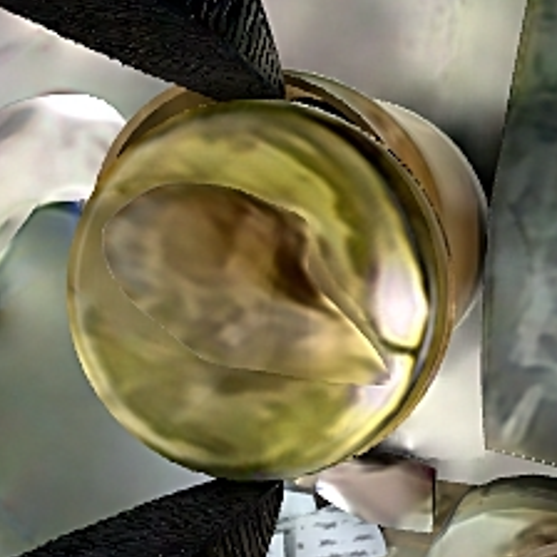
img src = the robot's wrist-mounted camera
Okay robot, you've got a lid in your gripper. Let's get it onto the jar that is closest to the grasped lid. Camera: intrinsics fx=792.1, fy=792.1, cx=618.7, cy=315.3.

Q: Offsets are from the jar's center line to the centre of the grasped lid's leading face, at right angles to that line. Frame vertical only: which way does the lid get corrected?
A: Toward the top
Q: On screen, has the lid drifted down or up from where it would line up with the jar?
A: Down
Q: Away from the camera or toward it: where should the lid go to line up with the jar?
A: Away from it
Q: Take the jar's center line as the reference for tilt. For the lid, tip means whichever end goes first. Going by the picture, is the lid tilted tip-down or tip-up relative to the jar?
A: tip-down
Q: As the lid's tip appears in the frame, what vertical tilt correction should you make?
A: Tip tilted up
